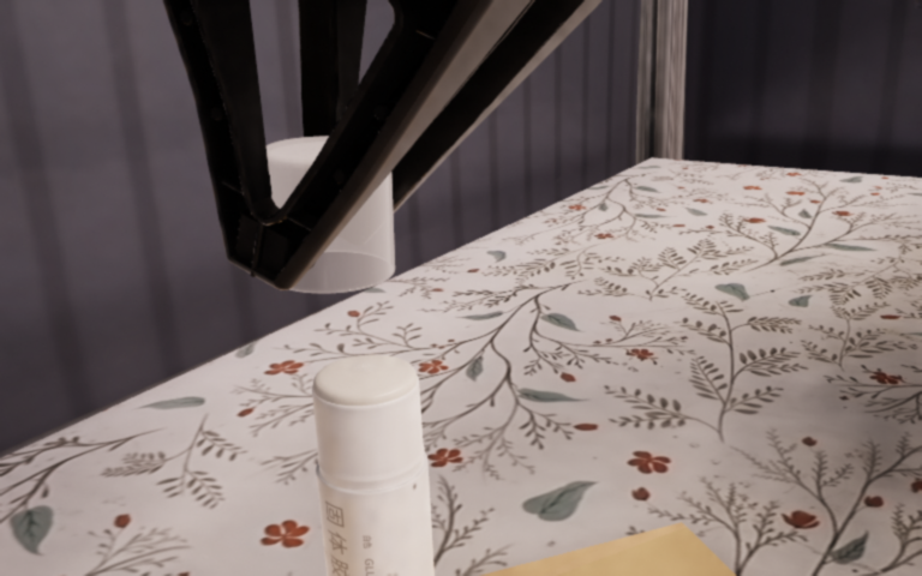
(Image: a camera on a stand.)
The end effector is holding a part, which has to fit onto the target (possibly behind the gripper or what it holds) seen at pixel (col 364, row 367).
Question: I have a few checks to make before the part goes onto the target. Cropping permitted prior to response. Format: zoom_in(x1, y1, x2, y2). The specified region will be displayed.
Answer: zoom_in(240, 180, 490, 430)
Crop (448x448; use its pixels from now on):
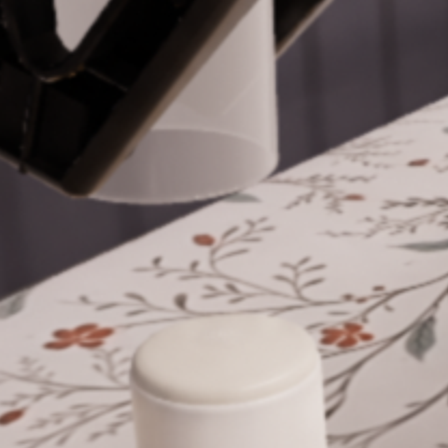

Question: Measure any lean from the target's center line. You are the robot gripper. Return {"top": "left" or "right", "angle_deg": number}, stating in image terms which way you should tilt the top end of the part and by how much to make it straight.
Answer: {"top": "left", "angle_deg": 3}

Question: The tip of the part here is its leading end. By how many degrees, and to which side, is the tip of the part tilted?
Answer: 3° to the left

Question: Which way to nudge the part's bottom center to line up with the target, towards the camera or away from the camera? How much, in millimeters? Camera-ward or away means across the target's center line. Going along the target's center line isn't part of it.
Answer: 4.1 mm away

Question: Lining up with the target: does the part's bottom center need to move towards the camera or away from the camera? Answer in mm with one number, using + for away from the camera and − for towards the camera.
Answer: 4.1

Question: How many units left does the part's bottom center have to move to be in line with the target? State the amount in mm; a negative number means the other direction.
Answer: -5.1

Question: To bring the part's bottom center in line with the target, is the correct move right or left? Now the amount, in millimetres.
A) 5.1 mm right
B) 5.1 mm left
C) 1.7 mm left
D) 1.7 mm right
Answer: A

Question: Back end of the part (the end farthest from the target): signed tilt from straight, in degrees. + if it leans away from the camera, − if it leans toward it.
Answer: -2°

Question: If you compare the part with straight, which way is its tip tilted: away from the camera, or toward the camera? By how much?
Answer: Away from the camera, 2 degrees

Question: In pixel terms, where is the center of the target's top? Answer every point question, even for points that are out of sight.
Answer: (222, 336)

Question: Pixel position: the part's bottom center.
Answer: (163, 163)

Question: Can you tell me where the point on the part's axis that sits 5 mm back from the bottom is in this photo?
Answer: (161, 121)

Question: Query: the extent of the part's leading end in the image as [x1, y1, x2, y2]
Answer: [46, 127, 278, 204]

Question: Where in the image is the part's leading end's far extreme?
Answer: (162, 127)

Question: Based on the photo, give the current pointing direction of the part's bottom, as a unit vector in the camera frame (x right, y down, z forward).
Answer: [-0.01, 0.94, 0.35]

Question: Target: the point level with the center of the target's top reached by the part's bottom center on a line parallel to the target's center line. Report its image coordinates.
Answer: (181, 354)

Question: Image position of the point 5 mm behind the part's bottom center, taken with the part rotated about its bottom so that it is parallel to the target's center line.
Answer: (159, 120)

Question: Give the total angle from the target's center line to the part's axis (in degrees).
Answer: 3
